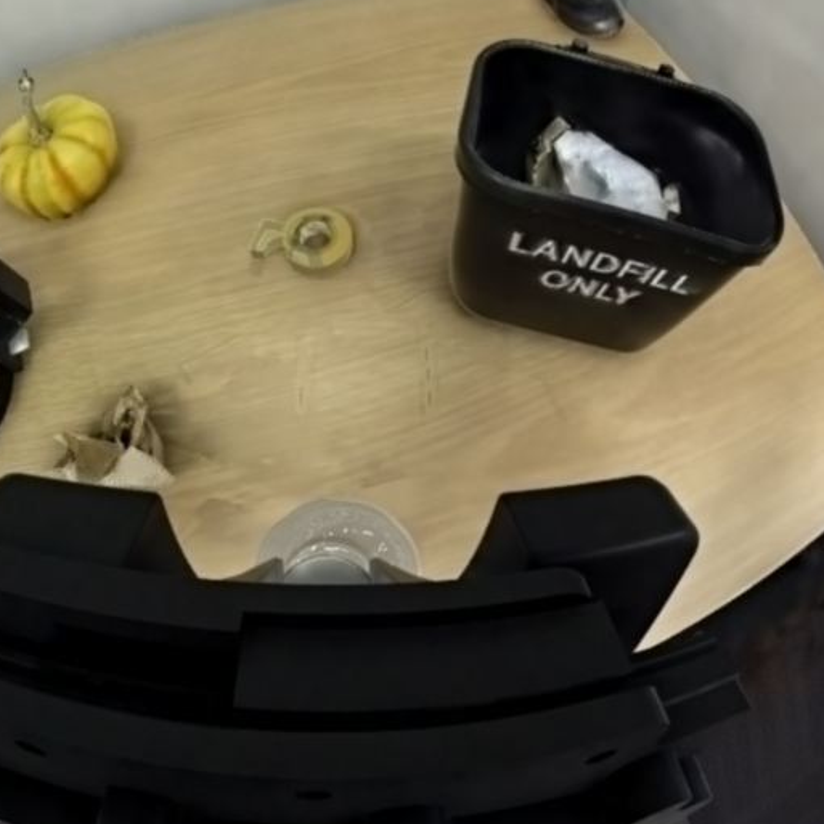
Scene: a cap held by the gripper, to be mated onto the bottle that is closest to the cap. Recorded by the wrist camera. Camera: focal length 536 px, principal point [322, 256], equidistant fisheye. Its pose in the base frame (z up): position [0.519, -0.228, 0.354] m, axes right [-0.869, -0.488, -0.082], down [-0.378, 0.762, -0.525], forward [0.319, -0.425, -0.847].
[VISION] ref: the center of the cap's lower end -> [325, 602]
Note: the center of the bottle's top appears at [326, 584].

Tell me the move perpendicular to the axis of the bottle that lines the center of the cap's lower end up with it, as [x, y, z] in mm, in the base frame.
[2.5, -4.6, 0.0]
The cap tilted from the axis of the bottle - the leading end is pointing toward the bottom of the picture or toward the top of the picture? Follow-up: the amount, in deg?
Unclear from this view: probably between 6° up and 35° down. I'd look again from closer, or from another side.
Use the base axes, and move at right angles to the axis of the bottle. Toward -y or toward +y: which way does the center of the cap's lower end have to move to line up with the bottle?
-y
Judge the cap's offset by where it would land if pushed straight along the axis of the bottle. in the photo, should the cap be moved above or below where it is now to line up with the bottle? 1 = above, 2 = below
1
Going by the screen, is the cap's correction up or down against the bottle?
The correction is up on the screen.
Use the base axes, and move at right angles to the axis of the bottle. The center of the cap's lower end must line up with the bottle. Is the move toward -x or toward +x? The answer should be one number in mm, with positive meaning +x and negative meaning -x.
2.5
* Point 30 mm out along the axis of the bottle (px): [317, 590]
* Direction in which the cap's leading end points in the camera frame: [0.01, 0.53, 0.85]
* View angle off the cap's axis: 5°
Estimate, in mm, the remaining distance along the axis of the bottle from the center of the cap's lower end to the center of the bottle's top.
Can't tell exactly when looking along the axis: about 0 to 5 mm. A side view would help.
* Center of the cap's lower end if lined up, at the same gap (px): [326, 584]
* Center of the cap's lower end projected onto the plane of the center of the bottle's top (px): [326, 601]
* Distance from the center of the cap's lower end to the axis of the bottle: 5.2 mm
